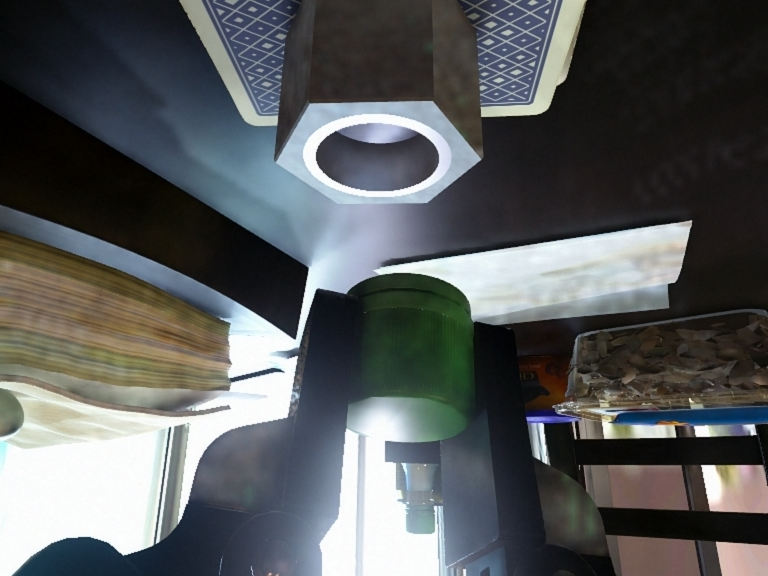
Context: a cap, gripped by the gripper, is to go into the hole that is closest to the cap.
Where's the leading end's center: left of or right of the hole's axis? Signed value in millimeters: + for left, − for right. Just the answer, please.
-6.2
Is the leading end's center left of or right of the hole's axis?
right
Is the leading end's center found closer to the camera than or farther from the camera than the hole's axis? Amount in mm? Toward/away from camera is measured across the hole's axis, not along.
0.1 mm farther
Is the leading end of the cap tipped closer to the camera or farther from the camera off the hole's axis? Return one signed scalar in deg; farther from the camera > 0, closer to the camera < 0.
15
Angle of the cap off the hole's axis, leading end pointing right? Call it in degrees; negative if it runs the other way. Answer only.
2
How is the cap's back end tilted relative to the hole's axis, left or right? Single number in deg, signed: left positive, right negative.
2
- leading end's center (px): [406, 309]
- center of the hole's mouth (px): [377, 161]
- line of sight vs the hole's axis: 58°
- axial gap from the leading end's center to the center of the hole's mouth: 33.4 mm
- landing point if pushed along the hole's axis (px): [406, 161]
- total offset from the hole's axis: 6.2 mm
